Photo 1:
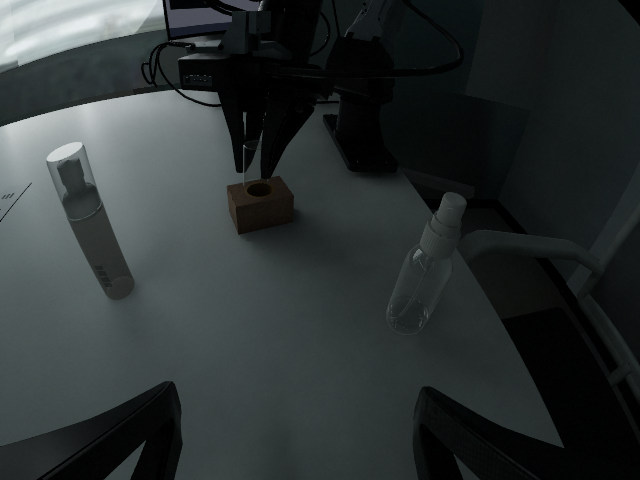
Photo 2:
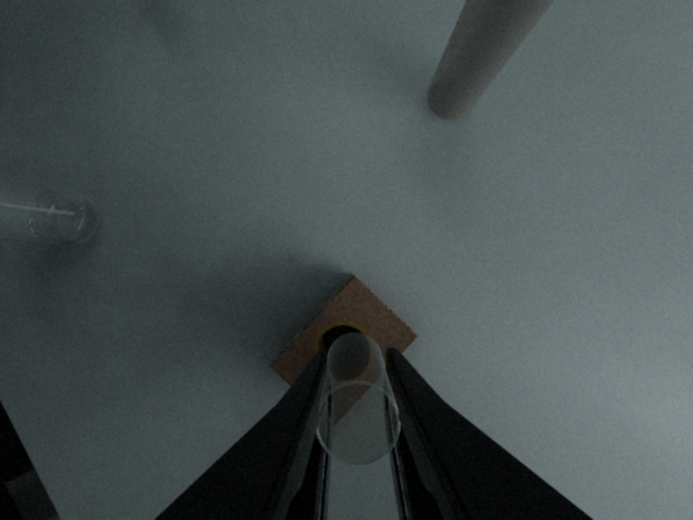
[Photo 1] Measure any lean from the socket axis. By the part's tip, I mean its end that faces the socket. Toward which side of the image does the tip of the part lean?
Left

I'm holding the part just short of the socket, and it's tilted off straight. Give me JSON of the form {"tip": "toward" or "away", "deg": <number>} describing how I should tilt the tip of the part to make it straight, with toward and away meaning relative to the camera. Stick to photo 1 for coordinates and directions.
{"tip": "away", "deg": 2.9}

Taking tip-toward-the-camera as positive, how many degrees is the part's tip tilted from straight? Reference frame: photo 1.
2.9 degrees

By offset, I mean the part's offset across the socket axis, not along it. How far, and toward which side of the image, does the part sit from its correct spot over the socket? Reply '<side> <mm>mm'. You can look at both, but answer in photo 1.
left 3.6mm

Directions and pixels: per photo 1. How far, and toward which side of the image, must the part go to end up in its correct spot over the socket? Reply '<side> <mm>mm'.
right 3.6mm

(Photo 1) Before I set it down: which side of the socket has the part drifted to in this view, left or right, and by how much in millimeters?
Left, 3.6 millimeters

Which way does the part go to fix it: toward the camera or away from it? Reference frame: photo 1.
Toward the camera, 3.8 mm.

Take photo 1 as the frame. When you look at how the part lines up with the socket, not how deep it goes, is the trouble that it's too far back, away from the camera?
Yes
